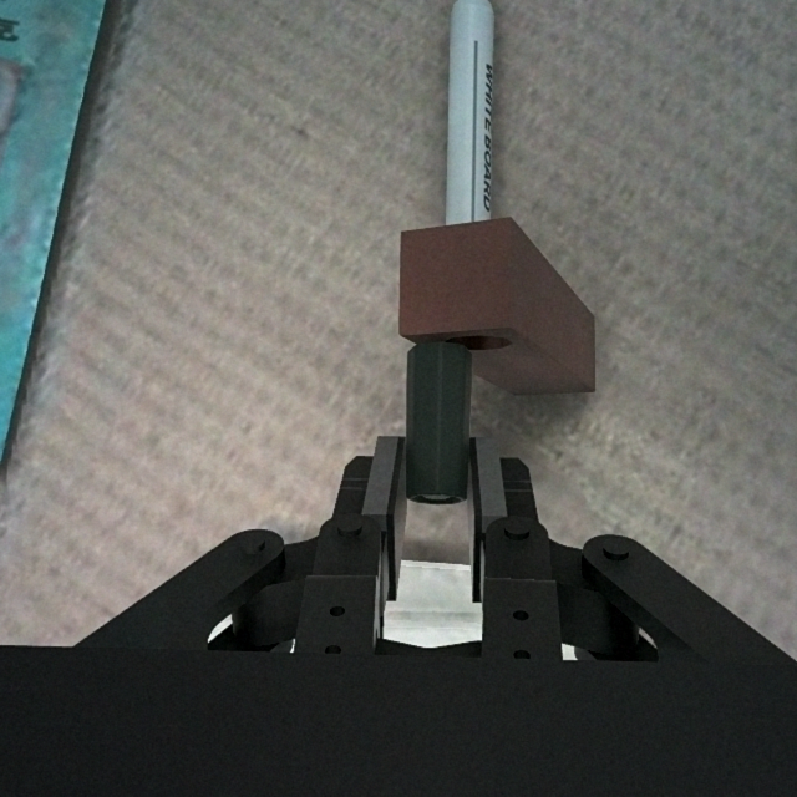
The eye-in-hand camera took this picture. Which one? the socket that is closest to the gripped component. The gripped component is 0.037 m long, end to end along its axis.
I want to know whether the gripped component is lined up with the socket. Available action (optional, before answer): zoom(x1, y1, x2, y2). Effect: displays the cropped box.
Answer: zoom(370, 290, 610, 530)
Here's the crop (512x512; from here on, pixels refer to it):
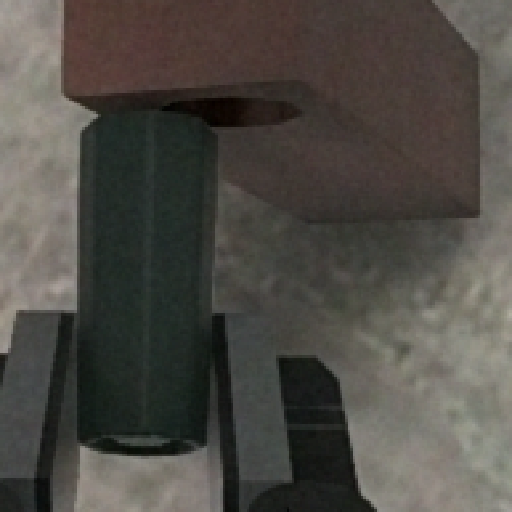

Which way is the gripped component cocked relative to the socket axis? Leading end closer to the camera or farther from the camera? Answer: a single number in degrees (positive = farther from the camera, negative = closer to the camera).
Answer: 9

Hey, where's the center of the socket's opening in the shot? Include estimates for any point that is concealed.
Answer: (229, 113)

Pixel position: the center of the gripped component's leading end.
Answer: (148, 133)

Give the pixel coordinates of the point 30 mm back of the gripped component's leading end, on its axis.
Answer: (143, 387)

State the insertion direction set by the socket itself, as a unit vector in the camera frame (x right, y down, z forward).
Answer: [0.02, -0.99, 0.15]

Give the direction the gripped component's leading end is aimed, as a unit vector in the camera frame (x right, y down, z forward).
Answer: [0.03, -0.95, 0.30]

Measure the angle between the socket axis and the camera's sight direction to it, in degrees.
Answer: 78°

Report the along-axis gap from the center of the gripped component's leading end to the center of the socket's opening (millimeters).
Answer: 2.5 mm

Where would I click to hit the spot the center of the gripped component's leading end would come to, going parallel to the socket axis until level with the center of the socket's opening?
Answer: (148, 112)

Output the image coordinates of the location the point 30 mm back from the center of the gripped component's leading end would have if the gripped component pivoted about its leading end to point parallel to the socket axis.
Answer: (145, 393)
